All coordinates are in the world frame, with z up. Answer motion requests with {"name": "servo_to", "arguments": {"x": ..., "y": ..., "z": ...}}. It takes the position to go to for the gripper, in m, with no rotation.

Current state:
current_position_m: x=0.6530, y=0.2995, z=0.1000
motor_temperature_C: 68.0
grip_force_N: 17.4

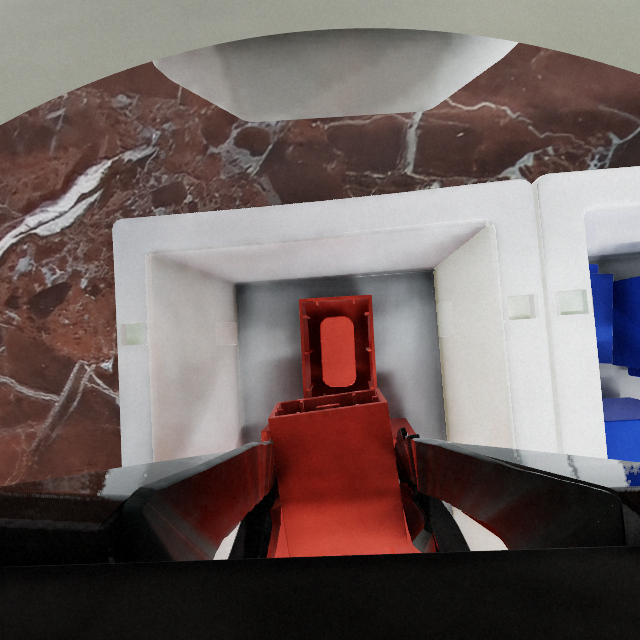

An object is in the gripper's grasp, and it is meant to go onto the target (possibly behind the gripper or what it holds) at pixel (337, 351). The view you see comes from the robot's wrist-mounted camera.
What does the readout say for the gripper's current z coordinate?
0.1000 m
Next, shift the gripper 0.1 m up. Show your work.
Now at x=0.6530, y=0.2995, z=0.1000
Move by x=0.0000, y=0.0000, z=0.1000
x: 0.6530 + 0.0000 = 0.6530
y: 0.2995 + 0.0000 = 0.2995
z: 0.1000 + 0.1000 = 0.2000
Answer: {"name": "servo_to", "arguments": {"x": 0.6530, "y": 0.2995, "z": 0.2000}}
